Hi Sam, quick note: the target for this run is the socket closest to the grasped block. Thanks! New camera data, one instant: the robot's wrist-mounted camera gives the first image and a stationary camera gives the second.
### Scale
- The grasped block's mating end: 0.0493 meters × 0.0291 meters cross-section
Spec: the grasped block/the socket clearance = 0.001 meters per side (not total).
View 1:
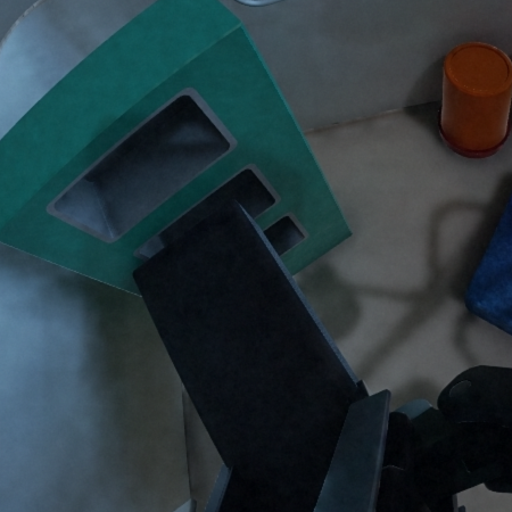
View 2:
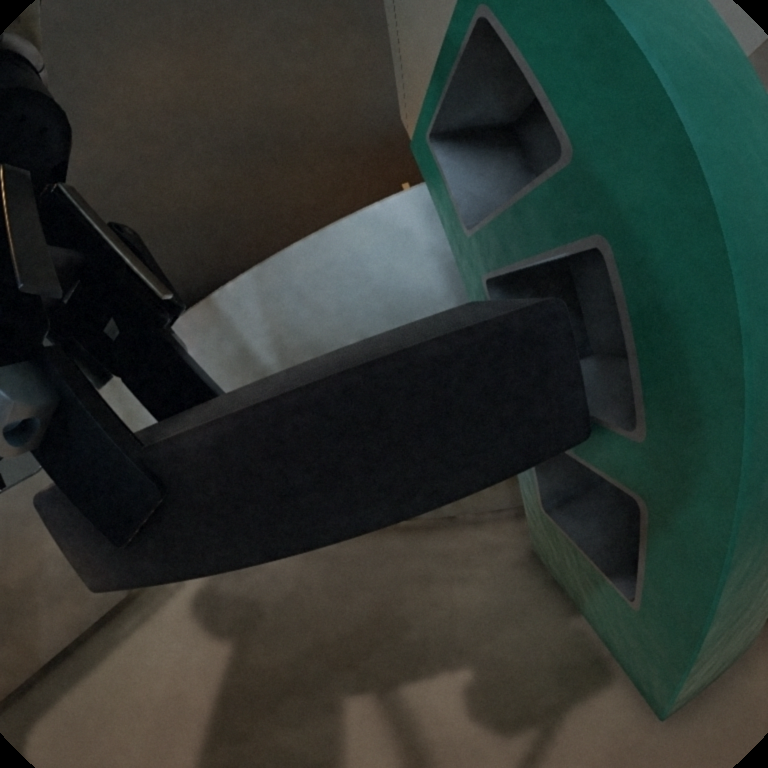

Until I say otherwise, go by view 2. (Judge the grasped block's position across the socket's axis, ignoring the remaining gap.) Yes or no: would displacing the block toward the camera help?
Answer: Yes
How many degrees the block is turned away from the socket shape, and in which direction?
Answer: 2° clockwise
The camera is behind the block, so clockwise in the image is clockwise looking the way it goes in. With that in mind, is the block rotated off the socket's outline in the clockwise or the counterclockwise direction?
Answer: It's rotated off in the clockwise direction.
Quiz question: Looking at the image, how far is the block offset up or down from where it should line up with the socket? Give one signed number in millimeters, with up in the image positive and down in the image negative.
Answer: -2.4 mm
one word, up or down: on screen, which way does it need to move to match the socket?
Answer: up
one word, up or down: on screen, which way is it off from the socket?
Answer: down
